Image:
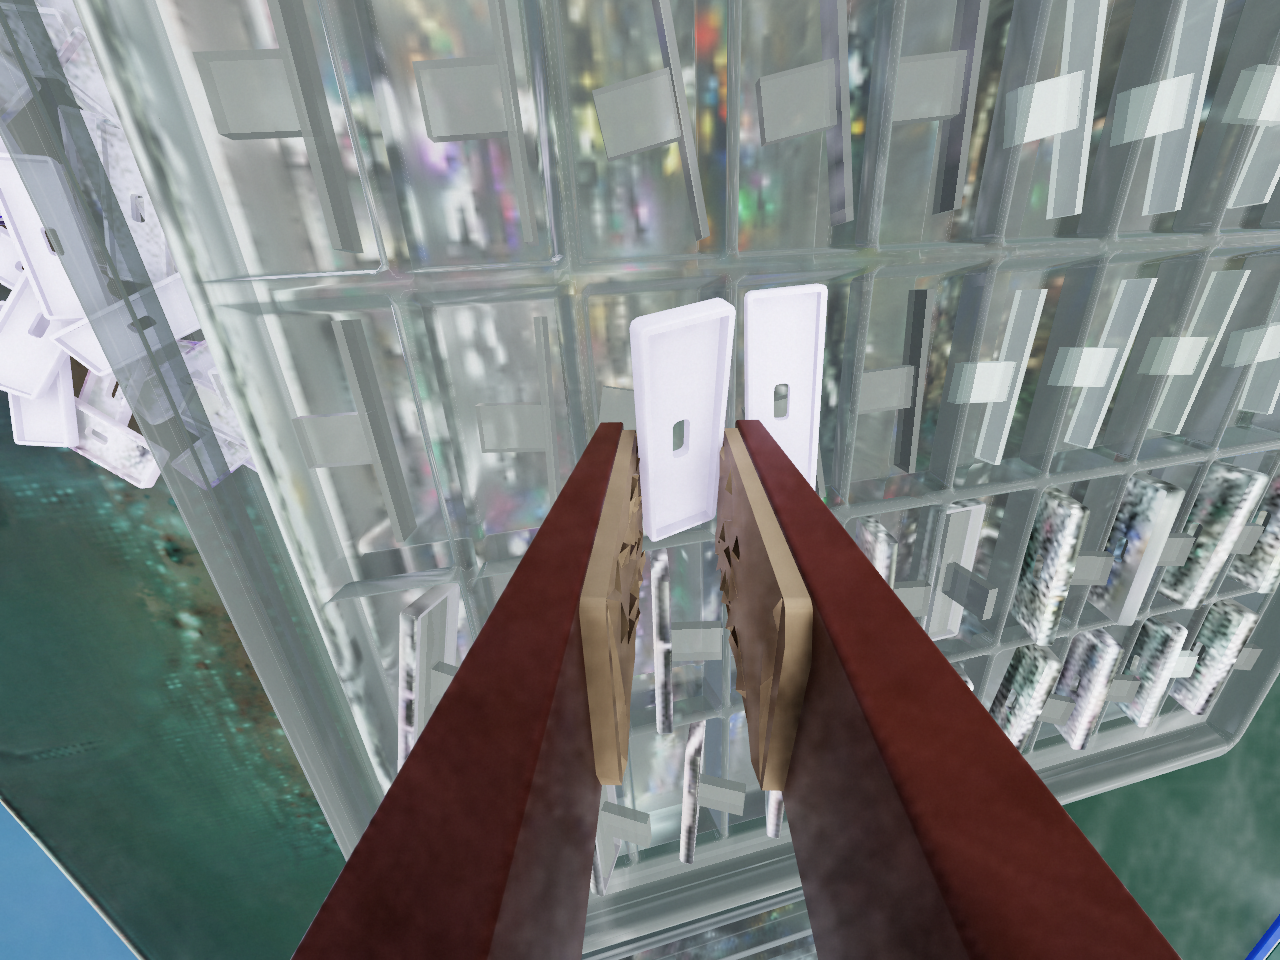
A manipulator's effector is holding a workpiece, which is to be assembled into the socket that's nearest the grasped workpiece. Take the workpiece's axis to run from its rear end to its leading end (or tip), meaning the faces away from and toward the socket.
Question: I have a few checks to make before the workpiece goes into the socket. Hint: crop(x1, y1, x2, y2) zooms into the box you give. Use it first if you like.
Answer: crop(340, 90, 890, 640)
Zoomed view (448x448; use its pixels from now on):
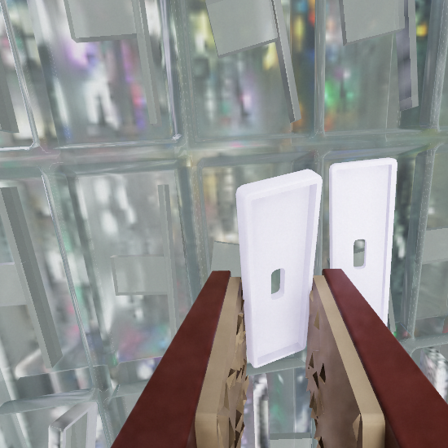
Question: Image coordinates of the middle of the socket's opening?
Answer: (262,270)
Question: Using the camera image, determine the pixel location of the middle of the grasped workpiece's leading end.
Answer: (273,279)
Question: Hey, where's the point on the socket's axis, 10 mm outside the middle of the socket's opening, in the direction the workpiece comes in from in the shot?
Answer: (277,283)
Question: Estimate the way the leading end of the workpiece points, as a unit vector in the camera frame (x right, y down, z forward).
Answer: [-0.41, -0.62, 0.67]
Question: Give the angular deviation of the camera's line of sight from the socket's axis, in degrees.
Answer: 20
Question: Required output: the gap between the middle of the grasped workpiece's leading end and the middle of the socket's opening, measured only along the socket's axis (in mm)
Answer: 9
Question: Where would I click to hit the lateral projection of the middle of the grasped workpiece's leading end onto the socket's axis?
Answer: (275,281)
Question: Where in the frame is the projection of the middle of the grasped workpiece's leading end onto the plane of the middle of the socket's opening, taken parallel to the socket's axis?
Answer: (260,267)
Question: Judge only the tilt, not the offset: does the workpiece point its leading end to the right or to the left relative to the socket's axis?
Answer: left
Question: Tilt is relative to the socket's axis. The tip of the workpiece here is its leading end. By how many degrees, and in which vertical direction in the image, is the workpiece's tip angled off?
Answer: 20° up
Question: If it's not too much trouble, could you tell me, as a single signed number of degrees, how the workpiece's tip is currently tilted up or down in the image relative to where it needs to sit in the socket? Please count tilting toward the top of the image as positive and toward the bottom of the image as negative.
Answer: +20°
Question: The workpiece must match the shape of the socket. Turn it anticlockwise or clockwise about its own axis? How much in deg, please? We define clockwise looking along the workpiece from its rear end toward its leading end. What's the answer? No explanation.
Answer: 7 degrees clockwise
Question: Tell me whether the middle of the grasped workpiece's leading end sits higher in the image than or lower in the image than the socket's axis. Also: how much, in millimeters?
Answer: 0 mm
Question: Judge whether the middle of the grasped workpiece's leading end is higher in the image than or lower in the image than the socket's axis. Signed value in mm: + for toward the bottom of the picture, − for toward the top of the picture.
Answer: 0
